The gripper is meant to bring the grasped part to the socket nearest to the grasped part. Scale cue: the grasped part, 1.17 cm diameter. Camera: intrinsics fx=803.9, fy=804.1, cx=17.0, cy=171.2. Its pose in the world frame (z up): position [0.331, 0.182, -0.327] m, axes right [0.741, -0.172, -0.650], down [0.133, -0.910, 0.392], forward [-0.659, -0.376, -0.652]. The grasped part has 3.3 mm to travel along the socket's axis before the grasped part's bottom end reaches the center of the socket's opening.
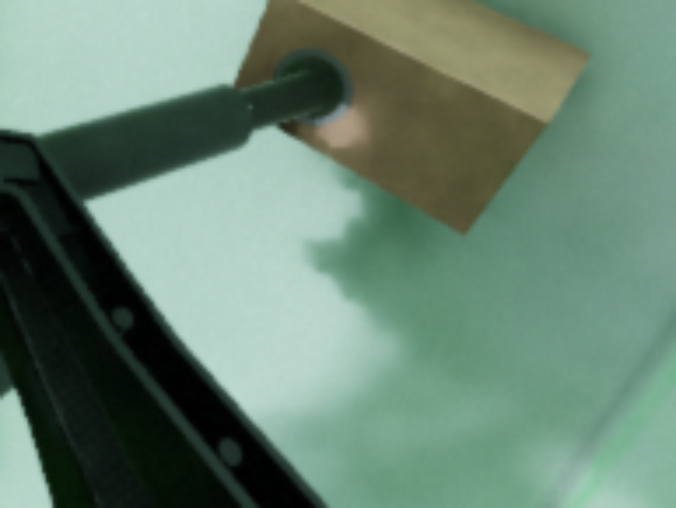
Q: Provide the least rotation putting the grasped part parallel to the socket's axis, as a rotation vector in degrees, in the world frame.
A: [6, 14, 0]
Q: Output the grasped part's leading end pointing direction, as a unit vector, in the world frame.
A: [0.24, -0.11, -0.97]
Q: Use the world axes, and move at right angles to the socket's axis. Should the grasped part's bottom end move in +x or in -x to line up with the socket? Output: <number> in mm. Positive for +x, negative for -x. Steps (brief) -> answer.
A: Move right ≈ -1.3 mm, along [0.97, -0.23, 0.00]
Move down in the image ≈ 0.9 mm, along [-0.23, -0.97, 0.00]
x: -1.3 × 0.97 + 0.9 × -0.23 = -1.5 mm
=> -1.5
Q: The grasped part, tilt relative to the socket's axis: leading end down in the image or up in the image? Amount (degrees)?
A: down, 3 deg
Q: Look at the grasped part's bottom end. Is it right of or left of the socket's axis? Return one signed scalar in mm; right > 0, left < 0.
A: 1.3
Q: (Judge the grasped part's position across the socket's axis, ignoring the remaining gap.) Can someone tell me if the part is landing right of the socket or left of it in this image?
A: It's landing right of it.
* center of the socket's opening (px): (311, 87)
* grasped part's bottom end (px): (311, 91)
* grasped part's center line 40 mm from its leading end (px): (154, 140)
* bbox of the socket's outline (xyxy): [279, 56, 344, 118]
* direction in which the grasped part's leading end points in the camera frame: [0.82, -0.25, 0.51]
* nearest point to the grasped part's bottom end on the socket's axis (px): (304, 93)
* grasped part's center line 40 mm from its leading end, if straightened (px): (205, 175)
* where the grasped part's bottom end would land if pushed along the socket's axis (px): (318, 85)
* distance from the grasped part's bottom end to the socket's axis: 1.6 mm
